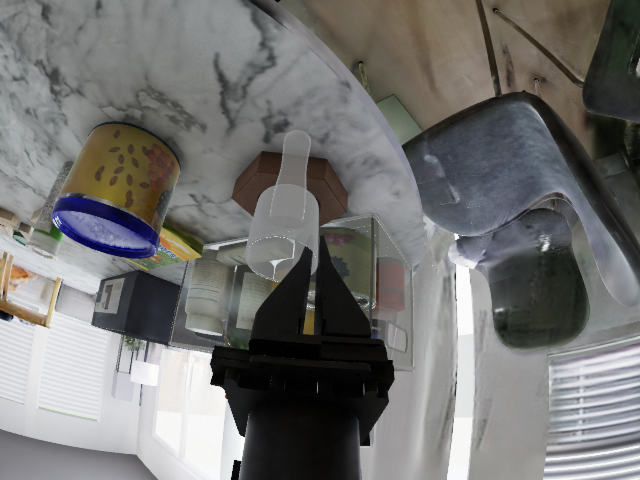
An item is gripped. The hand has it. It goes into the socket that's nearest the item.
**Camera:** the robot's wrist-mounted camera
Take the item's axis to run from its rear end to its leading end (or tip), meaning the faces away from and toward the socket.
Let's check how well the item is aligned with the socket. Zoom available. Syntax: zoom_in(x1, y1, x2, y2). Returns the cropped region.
zoom_in(220, 130, 380, 290)
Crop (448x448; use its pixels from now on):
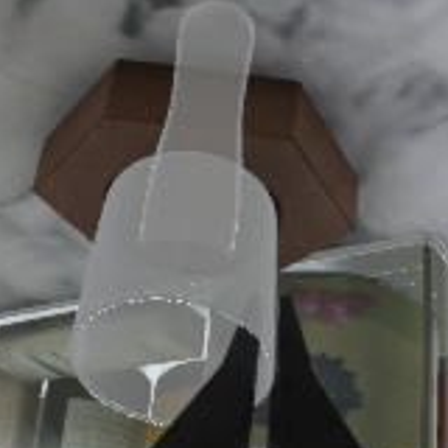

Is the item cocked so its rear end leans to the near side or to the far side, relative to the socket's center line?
Near side

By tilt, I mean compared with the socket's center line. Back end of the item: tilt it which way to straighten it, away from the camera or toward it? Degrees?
Away from the camera, 16°

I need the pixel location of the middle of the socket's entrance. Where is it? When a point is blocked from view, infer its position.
[192, 211]

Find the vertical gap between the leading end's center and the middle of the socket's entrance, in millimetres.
8

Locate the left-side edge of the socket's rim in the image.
[102, 198]

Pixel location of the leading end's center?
[190, 214]

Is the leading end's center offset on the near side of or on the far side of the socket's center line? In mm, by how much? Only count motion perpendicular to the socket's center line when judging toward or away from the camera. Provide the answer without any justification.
13 mm to the near side

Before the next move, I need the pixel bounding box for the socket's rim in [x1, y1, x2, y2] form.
[103, 159, 282, 255]

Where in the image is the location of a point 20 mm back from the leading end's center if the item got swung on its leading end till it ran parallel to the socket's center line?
[180, 285]

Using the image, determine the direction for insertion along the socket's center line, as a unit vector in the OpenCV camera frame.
[0.08, -0.90, 0.42]

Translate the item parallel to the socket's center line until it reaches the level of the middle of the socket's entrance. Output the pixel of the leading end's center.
[194, 186]

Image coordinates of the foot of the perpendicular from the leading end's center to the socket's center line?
[188, 238]

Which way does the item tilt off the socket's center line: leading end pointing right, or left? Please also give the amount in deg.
0°

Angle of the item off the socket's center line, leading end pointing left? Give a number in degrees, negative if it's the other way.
0

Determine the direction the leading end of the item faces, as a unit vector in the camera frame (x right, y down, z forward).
[0.03, -0.76, 0.64]

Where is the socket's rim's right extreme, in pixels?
[282, 224]
